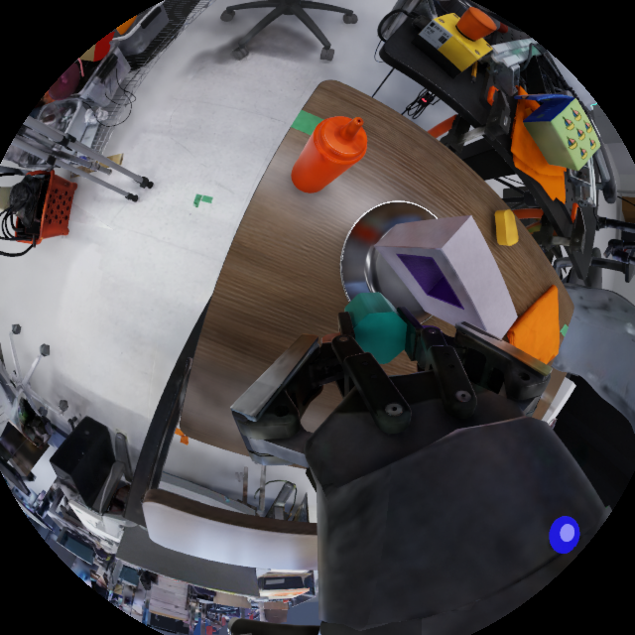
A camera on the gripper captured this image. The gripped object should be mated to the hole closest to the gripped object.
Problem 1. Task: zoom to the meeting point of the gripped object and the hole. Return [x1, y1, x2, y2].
[320, 180, 500, 360]
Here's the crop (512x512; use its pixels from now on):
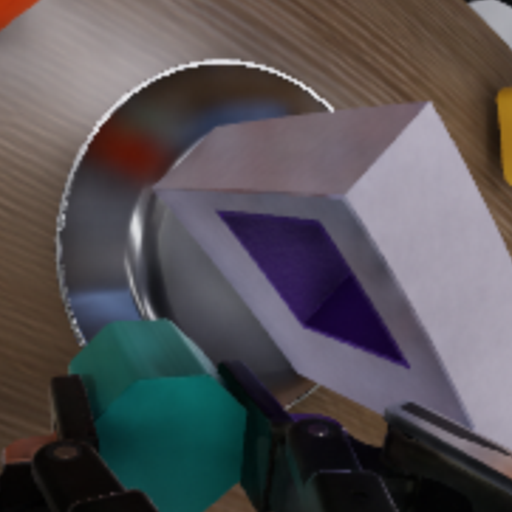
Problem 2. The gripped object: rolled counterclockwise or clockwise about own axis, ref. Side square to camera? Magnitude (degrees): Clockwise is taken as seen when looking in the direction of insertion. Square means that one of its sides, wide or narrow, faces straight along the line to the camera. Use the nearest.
26 degrees clockwise
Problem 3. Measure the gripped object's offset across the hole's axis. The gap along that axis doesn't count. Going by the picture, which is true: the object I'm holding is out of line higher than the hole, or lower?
higher
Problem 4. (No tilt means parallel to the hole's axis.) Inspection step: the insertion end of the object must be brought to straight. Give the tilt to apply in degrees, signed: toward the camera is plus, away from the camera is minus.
-12°
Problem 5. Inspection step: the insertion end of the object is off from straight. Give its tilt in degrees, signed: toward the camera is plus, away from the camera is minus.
12°
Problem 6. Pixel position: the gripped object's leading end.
(207, 362)
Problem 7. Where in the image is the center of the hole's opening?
(309, 283)
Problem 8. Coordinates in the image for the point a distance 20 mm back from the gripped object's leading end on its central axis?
(149, 419)
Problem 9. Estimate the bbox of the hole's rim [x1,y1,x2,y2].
[221, 215, 403, 362]
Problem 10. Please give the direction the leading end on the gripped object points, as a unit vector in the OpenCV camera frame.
[0.66, -0.69, -0.30]
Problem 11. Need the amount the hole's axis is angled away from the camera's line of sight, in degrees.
71
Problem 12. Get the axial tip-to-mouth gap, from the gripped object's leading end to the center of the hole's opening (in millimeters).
32
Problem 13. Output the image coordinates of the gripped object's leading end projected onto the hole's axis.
(221, 375)
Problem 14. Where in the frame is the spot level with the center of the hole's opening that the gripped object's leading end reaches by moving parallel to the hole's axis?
(295, 272)
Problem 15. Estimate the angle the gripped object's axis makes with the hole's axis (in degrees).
12
